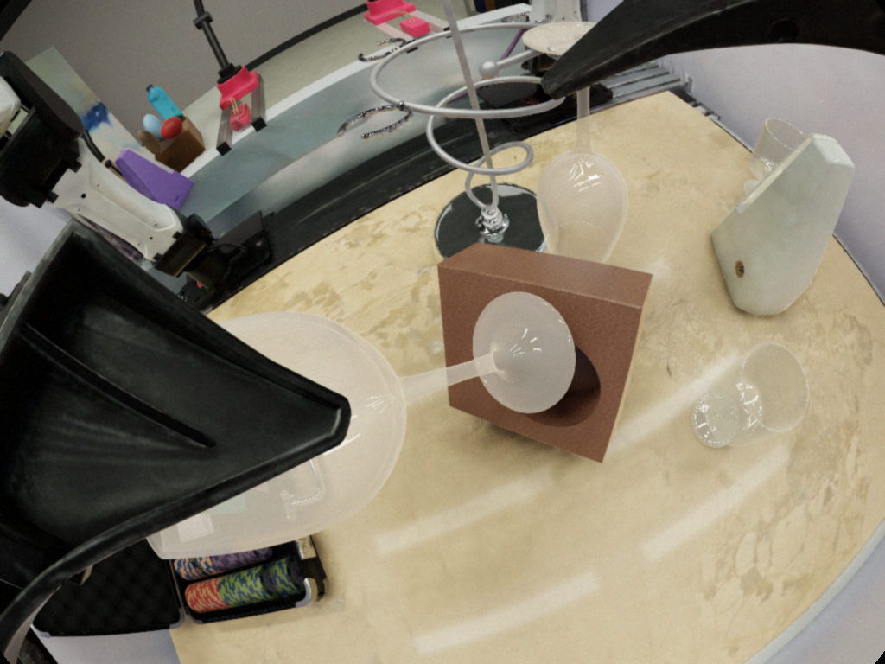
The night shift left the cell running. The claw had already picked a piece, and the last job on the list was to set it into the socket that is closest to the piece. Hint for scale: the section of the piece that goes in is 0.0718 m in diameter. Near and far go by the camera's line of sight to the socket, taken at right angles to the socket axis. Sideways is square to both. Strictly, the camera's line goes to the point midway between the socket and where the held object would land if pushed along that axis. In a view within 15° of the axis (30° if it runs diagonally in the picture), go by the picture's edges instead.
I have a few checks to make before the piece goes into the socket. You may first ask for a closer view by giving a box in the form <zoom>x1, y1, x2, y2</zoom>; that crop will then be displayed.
<zoom>320, 130, 830, 640</zoom>
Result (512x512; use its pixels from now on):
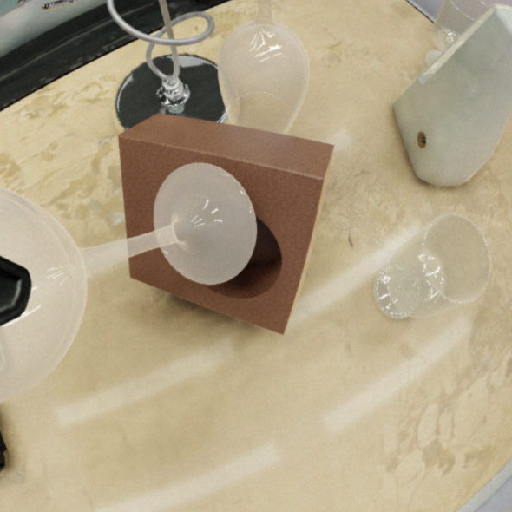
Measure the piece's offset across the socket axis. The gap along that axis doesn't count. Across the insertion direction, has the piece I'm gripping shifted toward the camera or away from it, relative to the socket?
It has shifted toward the camera.
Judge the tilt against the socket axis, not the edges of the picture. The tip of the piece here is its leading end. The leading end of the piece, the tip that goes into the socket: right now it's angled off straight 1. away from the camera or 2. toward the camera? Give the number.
1
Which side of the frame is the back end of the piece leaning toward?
Left
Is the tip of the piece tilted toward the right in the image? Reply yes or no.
yes
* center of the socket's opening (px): (226, 253)
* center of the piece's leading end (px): (202, 224)
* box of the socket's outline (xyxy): [175, 201, 281, 298]
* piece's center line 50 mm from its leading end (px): (145, 242)
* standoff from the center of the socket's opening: 16.3 mm
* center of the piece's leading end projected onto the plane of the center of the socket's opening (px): (213, 211)
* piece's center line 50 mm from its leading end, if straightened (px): (159, 274)
